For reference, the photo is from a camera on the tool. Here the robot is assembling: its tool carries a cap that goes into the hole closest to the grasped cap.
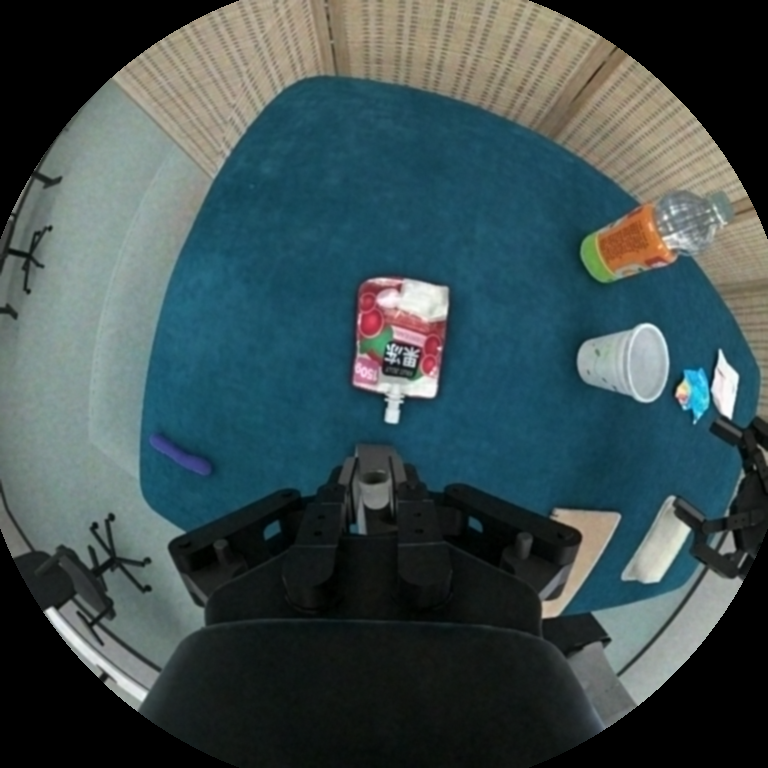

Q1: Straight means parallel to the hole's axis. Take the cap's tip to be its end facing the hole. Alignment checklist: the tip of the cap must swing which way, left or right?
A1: left
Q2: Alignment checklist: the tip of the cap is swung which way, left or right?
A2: right
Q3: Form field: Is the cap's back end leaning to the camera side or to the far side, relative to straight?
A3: The back end leans 6° to the camera side.
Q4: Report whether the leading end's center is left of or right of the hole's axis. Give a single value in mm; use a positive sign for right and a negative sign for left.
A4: -11.4
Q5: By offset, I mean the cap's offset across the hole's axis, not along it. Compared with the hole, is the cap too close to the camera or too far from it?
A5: Too far
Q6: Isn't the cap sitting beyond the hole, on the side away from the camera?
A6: Yes
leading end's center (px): (376, 502)
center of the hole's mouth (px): (395, 515)
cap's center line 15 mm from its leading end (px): (374, 480)
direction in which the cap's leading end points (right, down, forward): [0.06, 0.98, 0.17]
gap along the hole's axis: 4.7 mm
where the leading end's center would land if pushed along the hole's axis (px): (375, 509)
